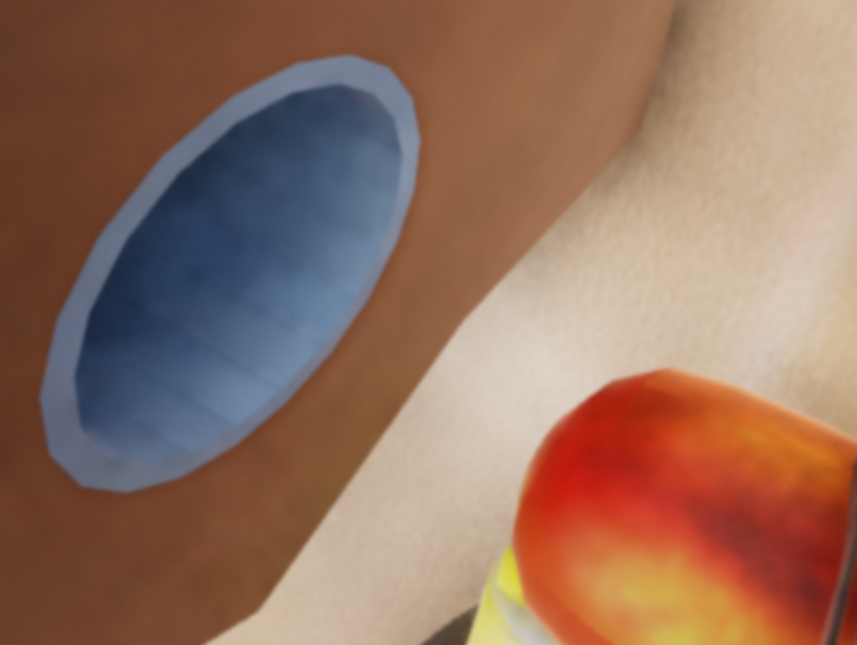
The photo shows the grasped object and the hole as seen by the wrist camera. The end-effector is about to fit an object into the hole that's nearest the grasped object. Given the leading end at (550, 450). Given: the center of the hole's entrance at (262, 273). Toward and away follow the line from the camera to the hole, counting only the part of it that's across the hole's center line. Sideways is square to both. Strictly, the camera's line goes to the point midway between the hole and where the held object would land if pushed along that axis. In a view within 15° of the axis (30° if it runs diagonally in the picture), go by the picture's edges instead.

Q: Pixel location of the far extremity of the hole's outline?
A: (341, 318)

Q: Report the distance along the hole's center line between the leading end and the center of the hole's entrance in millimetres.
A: 15.1 mm

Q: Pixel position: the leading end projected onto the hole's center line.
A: (501, 407)

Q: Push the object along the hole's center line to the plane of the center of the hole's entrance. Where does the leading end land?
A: (355, 339)

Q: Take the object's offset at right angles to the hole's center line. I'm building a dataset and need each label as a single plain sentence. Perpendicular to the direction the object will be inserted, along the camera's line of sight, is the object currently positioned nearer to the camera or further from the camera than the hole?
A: It is positioned further from the camera.

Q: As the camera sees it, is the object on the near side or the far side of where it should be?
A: the far side

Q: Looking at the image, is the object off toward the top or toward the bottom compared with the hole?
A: It's off toward the bottom of the image.

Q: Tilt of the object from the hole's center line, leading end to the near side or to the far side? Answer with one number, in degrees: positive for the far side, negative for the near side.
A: +3

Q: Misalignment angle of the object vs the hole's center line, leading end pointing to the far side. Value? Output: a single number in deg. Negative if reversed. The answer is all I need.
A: +3

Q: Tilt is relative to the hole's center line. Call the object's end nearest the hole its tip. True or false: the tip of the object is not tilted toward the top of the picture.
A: False

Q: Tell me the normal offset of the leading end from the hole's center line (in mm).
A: 14.7 mm
